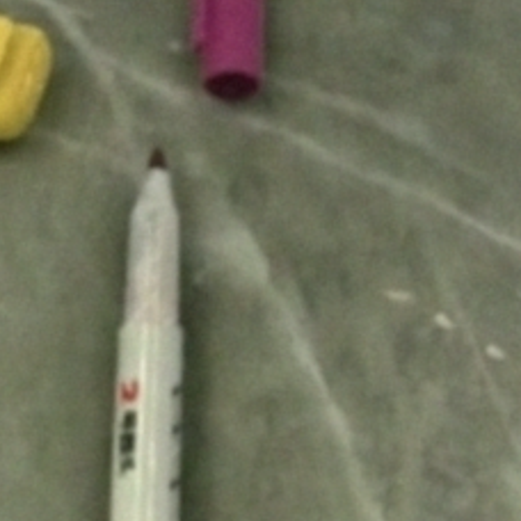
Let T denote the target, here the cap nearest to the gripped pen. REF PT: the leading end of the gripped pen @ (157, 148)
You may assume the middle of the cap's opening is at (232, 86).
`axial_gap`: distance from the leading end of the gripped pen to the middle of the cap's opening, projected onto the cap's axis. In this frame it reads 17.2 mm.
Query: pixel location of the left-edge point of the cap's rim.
(206, 85)
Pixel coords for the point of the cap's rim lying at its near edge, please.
(233, 71)
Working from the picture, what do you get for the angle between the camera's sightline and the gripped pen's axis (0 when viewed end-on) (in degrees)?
57
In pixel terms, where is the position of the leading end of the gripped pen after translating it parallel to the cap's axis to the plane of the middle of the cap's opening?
(161, 71)
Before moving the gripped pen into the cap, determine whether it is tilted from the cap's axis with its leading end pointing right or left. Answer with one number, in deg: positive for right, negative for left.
0
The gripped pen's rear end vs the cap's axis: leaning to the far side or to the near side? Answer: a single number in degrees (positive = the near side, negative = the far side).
1
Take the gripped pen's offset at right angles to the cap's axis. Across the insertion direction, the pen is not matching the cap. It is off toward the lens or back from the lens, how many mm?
Toward the lens, 4.2 mm.
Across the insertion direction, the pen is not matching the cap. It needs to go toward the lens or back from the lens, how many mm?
Back from the lens, 4.2 mm.
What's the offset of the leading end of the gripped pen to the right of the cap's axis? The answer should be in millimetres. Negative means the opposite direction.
-12.9
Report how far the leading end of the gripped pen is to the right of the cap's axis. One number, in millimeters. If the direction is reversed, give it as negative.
-12.9
